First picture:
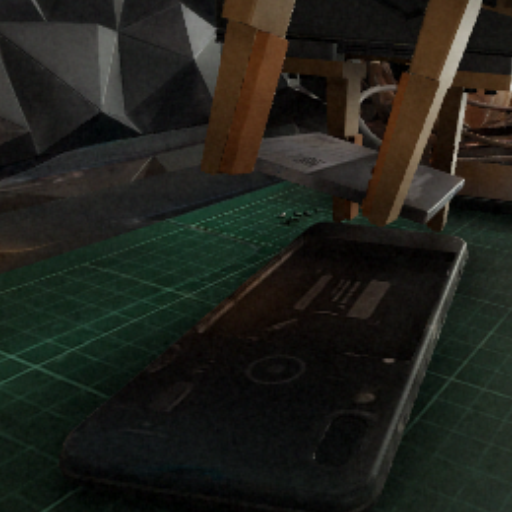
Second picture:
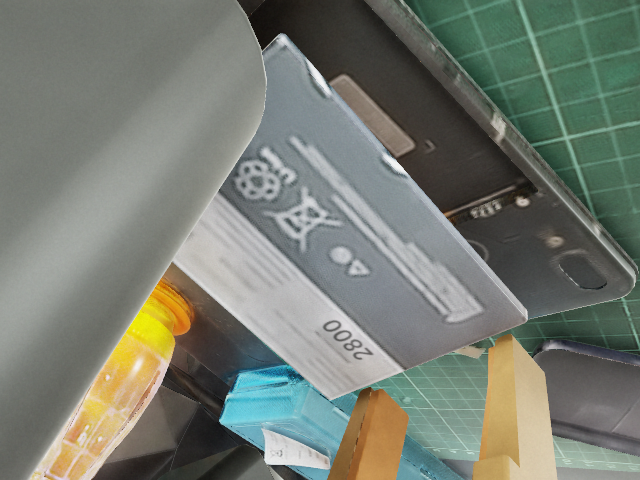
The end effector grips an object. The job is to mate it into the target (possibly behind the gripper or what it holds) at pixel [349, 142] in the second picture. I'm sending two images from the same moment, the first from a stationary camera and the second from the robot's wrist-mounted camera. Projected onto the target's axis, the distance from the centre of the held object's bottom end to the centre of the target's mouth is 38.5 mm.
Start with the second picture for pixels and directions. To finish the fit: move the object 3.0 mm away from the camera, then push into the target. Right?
Not yet. Swing the object's back end 14.1° away from the camera, pivoting on its leading end. Then make that move, and push it straight in.
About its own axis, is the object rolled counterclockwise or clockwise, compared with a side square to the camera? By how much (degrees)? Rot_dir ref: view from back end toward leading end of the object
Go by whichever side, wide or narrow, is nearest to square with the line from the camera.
29.7° clockwise
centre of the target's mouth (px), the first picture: [346, 285]
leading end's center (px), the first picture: [359, 175]
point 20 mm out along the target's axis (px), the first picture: [348, 229]
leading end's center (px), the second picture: [313, 250]
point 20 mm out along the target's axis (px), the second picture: [329, 196]
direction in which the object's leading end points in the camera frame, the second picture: [0.24, -0.60, 0.76]
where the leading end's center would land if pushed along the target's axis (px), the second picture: [355, 135]
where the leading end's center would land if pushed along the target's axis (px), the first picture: [356, 285]
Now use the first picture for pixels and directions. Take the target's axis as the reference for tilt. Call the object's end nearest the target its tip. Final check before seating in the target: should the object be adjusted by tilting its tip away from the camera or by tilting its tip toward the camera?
It should be adjusted by tilting its tip 4.3° away from the camera.
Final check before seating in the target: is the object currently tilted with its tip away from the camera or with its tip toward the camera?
It is tilted with its tip 4.3° toward the camera.
